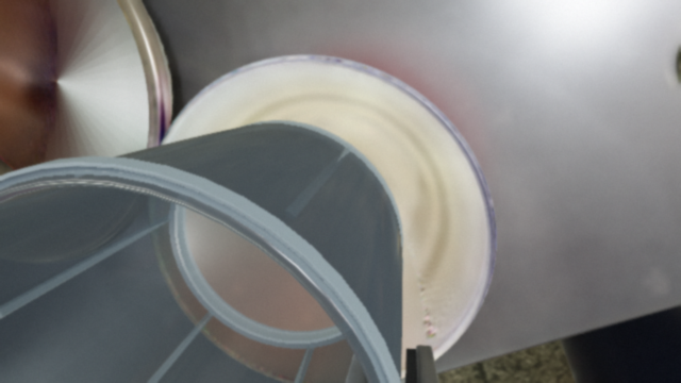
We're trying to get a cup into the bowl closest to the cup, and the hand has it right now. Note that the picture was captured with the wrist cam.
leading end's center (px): (286, 235)
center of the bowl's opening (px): (309, 240)
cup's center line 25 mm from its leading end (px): (271, 254)
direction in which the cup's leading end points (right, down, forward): [0.20, -0.29, 0.94]
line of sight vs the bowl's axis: 28°
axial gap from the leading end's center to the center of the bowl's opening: 9 mm
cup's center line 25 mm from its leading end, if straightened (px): (271, 254)
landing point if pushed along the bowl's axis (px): (291, 229)
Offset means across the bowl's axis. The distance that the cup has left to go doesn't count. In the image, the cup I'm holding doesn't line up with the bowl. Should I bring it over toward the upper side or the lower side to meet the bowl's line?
lower
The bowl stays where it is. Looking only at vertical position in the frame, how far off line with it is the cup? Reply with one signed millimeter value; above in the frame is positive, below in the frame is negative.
+6 mm
